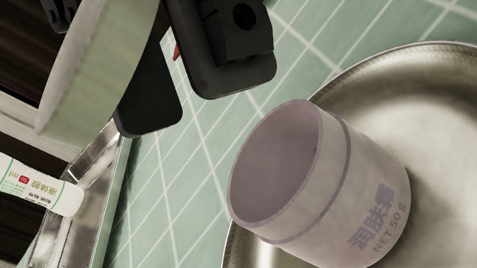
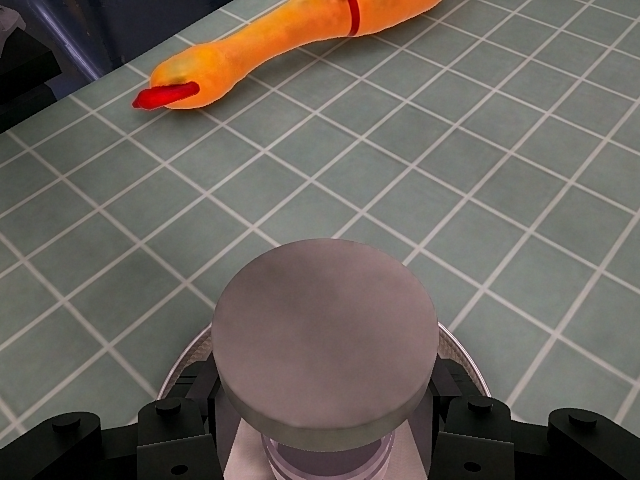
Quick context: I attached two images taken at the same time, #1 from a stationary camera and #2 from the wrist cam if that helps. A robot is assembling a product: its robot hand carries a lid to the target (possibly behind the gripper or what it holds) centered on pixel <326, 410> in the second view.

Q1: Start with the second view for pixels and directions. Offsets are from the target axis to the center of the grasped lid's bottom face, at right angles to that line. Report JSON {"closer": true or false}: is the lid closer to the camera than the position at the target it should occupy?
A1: {"closer": true}
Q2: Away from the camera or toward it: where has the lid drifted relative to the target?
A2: Toward it
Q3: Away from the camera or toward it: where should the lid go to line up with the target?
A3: Away from it
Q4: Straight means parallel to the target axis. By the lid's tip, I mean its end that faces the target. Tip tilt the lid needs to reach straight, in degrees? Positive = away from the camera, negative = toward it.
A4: +6°
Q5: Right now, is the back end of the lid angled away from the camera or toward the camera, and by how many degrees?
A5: Away from the camera, 6 degrees
